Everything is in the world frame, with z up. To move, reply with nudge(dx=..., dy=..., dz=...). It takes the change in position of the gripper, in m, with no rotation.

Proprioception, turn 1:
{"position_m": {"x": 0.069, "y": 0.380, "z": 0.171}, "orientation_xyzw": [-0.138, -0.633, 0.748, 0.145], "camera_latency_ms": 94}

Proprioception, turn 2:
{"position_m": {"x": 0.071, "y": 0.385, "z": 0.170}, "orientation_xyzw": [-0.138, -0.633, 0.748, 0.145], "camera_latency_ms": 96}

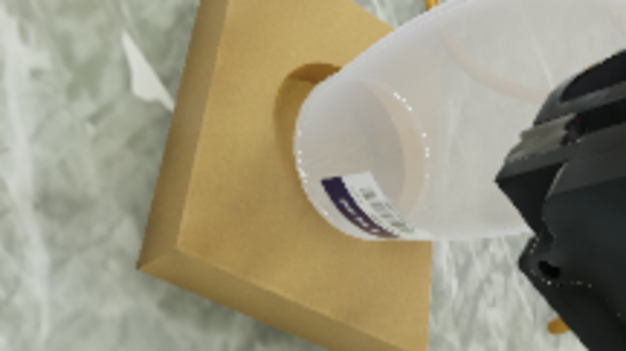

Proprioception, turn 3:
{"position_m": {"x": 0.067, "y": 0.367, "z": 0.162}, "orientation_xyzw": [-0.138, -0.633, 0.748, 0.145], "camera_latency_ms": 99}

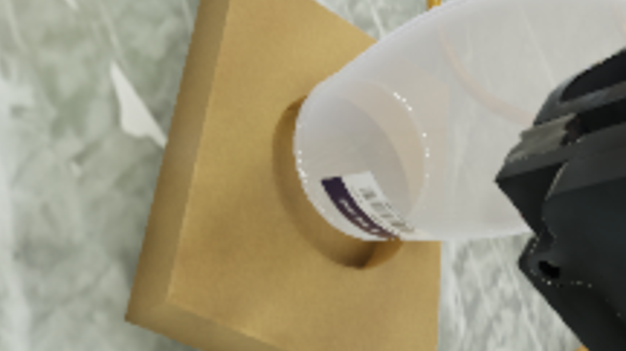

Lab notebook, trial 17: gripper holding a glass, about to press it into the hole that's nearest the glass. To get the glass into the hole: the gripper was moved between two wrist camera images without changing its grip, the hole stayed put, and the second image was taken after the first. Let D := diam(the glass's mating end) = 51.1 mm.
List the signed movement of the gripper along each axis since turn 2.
{"x": -0.004, "y": -0.018, "z": -0.008}
